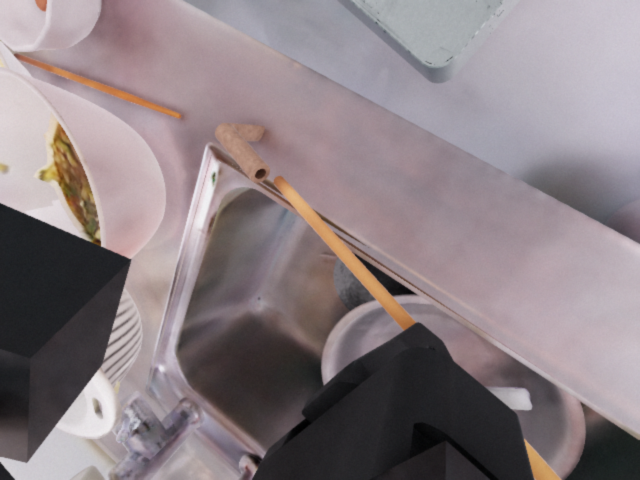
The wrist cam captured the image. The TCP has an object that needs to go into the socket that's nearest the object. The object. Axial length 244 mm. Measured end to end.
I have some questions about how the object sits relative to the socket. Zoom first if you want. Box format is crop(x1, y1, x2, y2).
crop(230, 130, 330, 230)
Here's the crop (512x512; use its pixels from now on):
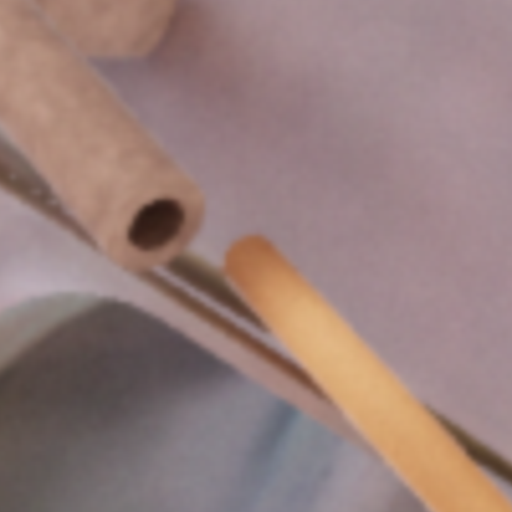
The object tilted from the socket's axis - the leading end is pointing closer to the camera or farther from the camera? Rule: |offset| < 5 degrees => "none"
none
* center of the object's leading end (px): (241, 252)
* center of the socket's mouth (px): (156, 224)
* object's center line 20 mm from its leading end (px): (338, 360)
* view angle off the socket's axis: 50 degrees
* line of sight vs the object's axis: 53 degrees
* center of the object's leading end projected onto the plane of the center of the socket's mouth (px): (196, 201)
